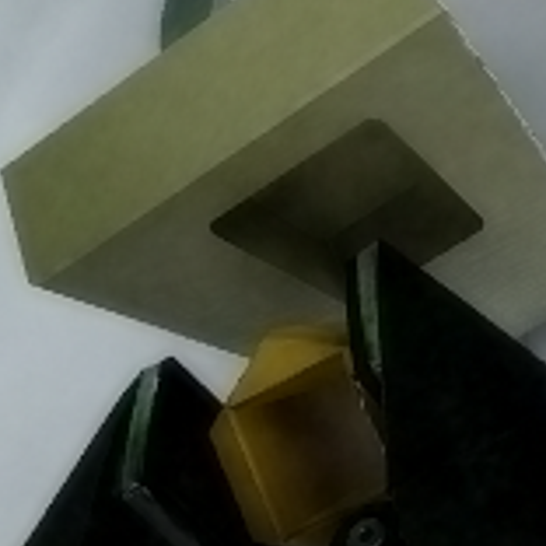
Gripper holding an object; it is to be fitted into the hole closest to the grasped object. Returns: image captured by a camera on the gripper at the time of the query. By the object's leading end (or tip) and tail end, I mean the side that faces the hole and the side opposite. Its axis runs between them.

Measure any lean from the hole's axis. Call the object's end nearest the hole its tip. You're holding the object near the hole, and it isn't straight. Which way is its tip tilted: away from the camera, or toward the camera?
toward

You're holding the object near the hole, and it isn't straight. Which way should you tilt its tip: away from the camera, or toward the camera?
away

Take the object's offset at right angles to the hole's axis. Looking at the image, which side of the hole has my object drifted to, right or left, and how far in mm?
Left, 10.7 mm

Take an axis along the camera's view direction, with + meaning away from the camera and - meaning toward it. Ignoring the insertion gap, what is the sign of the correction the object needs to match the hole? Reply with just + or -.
-

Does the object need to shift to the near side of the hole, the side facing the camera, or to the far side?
near

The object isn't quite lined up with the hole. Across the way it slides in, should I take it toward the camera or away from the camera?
toward
